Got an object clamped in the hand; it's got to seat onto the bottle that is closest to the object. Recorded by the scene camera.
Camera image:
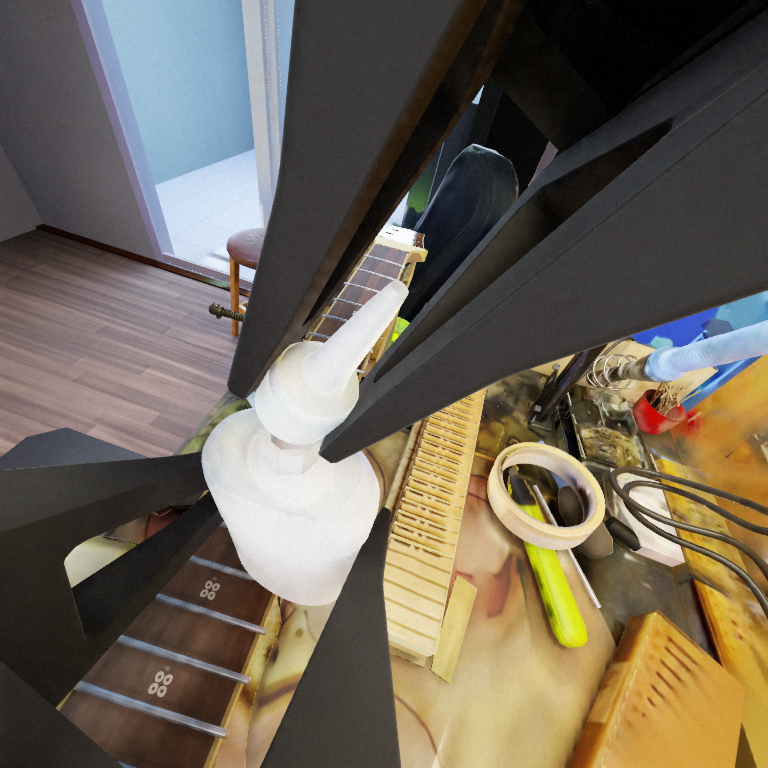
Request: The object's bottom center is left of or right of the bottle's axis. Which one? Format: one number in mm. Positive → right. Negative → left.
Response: +1.6

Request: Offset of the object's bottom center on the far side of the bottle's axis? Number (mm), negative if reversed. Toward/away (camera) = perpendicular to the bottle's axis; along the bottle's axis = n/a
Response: +2.1

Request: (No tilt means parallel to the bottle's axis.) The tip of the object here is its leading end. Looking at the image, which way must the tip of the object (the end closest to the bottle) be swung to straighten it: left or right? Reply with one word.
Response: right

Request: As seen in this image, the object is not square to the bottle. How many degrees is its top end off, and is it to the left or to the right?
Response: 19 degrees, to the right

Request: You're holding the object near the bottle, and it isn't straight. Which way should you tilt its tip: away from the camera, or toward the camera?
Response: toward

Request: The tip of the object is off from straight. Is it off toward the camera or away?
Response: away
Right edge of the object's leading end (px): (337, 407)
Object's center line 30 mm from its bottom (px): (377, 314)
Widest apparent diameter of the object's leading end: 85 px
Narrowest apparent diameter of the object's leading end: 74 px
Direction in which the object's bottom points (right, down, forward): [-0.53, 0.43, 0.73]
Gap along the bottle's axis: 6.0 mm
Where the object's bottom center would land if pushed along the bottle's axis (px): (298, 421)
